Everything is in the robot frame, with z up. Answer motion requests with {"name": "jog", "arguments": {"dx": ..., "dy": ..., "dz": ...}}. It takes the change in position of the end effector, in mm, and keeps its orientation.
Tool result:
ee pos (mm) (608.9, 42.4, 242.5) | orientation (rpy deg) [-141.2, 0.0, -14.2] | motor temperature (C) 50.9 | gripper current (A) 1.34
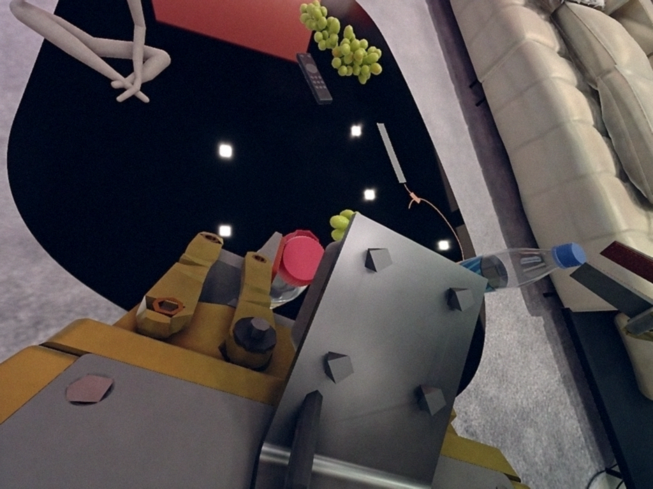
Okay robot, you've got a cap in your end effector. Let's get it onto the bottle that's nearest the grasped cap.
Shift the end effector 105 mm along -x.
{"name": "jog", "arguments": {"dx": -105.0, "dy": 0.0, "dz": 0.0}}
